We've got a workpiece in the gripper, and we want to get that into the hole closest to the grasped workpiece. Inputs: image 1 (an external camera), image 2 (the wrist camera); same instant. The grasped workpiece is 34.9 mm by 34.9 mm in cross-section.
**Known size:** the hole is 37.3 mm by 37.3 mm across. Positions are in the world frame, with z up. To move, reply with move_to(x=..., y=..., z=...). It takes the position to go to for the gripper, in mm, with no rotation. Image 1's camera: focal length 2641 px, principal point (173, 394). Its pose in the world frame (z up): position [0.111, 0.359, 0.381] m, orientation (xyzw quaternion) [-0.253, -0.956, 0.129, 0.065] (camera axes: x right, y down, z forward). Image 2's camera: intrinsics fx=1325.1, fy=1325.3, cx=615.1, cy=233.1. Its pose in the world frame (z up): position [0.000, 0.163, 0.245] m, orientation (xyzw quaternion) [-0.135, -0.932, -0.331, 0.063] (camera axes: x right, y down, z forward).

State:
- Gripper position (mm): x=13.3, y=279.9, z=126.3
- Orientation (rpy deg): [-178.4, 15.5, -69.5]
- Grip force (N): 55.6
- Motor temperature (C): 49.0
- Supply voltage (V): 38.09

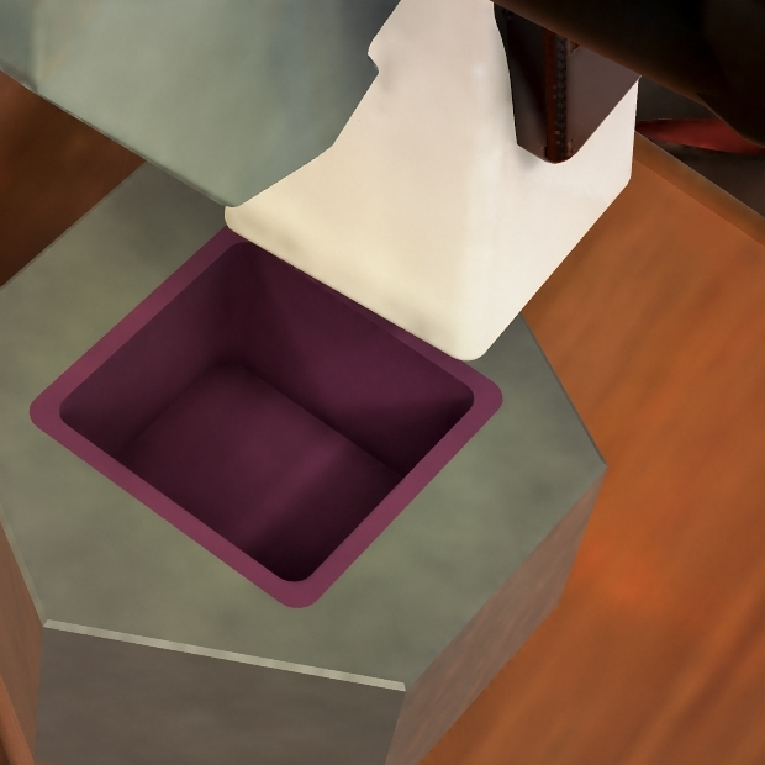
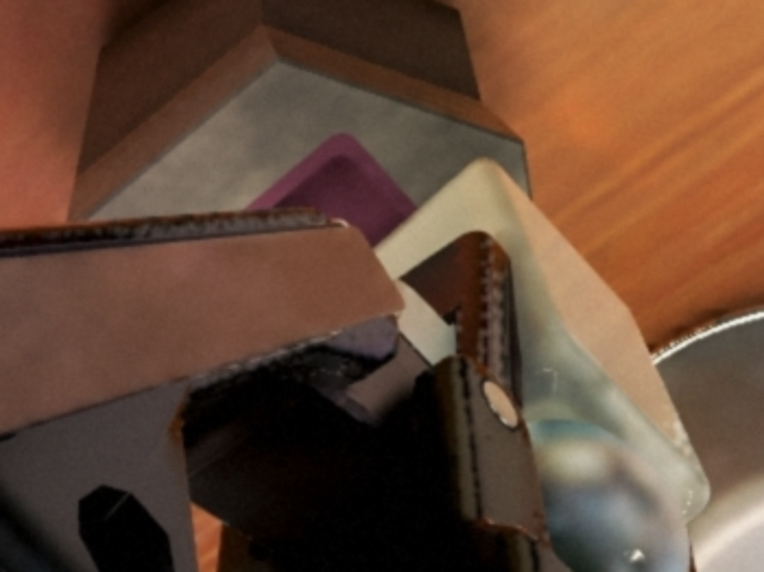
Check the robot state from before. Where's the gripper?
x=13.3, y=279.9, z=126.3
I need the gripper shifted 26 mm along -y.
move_to(x=13.3, y=253.9, z=126.3)
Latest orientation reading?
[-178.4, 15.5, -69.5]
